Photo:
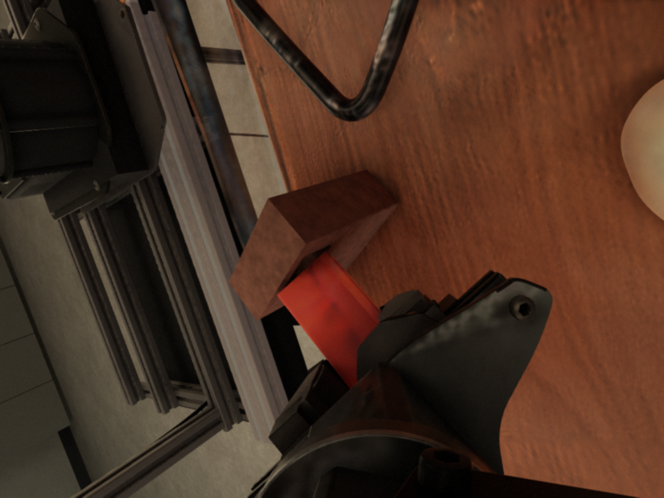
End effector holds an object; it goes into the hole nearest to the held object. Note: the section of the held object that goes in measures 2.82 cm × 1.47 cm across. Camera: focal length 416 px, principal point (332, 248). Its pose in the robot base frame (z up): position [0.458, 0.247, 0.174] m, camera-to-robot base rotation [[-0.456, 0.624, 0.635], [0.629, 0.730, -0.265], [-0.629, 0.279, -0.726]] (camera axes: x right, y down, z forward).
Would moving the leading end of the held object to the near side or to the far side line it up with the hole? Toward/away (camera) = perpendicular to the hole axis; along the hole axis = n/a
far side
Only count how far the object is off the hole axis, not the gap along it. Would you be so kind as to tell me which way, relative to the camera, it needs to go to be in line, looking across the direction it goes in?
Away from the camera
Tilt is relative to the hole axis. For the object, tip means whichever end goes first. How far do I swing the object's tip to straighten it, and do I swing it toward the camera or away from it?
8°, toward the camera
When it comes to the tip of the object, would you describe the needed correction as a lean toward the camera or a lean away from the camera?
Toward
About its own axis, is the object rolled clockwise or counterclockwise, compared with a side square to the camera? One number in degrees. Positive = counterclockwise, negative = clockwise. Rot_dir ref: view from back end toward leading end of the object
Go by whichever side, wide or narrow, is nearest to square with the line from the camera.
8
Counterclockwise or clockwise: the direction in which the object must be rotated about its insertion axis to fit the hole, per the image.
counterclockwise
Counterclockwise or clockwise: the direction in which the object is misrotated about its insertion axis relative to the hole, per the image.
clockwise
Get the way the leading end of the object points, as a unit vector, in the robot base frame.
[0.08, -0.99, -0.10]
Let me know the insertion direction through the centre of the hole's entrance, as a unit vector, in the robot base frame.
[0.00, -1.00, 0.00]
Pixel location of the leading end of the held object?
(305, 275)
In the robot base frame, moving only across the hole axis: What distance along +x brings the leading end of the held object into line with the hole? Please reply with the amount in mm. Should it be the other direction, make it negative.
2
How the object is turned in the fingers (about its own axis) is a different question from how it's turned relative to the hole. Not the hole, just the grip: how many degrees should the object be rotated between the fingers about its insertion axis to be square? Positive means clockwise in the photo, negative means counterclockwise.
-6°
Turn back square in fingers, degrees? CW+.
-6°
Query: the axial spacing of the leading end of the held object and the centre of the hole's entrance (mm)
3 mm
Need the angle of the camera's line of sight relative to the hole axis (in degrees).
75°
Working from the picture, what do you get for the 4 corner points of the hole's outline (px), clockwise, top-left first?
(303, 256), (332, 243), (304, 283), (277, 297)
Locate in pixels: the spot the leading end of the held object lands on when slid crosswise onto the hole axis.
(307, 275)
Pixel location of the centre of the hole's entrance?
(304, 271)
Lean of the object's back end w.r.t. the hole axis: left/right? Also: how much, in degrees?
left, 1°
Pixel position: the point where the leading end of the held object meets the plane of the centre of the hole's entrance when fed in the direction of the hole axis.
(302, 270)
